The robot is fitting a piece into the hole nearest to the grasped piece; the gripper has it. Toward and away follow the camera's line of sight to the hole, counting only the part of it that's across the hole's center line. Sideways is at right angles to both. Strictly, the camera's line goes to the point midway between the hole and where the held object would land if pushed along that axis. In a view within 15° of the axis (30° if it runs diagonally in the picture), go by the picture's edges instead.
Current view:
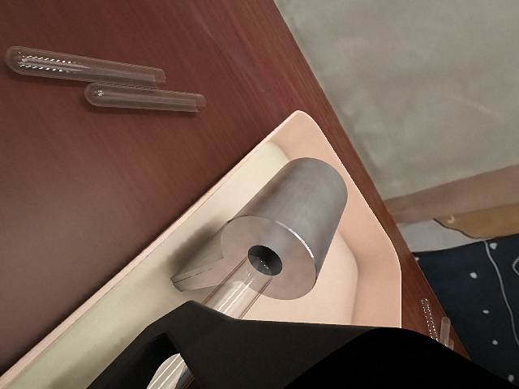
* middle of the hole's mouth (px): [264, 260]
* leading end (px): [258, 269]
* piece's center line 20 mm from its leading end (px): [218, 314]
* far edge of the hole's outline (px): [257, 270]
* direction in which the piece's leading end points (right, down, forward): [0.56, -0.45, 0.70]
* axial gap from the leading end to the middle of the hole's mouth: 3 mm
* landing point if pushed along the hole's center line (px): [261, 264]
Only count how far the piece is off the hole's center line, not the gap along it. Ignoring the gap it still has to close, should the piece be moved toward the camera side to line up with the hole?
Yes
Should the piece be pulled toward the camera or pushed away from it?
pulled
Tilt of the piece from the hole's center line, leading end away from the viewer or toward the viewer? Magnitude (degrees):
5° toward
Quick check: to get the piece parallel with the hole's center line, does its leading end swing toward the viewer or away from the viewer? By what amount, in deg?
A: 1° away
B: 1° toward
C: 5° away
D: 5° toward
C
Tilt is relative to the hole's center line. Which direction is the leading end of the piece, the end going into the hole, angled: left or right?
right
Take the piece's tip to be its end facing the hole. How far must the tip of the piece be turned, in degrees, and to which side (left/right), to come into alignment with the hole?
7 degrees, left
